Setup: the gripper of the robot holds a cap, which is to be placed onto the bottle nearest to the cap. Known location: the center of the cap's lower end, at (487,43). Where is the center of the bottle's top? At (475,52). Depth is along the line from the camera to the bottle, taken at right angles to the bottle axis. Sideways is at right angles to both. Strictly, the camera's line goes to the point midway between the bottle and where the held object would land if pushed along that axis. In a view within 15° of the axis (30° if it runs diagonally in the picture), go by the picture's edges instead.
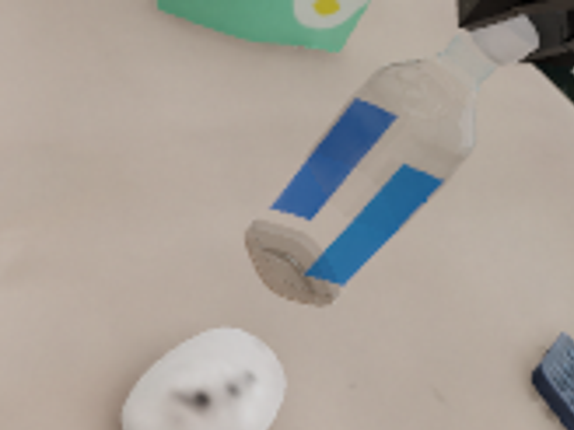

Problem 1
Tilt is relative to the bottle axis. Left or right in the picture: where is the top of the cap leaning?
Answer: Right

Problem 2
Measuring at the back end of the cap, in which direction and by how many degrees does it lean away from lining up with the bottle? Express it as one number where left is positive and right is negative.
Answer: -10°

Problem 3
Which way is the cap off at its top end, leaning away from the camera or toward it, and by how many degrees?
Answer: Toward the camera, 12°

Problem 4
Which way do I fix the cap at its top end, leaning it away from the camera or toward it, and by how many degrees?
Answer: Away from the camera, 12°

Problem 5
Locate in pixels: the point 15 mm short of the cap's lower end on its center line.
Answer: (506,29)

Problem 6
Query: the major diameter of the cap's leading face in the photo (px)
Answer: 58

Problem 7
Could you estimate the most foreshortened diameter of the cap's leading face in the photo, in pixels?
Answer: 20

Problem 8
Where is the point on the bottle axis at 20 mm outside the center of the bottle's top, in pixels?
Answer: (497,27)

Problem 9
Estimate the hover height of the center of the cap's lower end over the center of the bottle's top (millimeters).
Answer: 8.8

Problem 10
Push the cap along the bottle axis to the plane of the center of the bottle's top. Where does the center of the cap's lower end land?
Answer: (477,53)
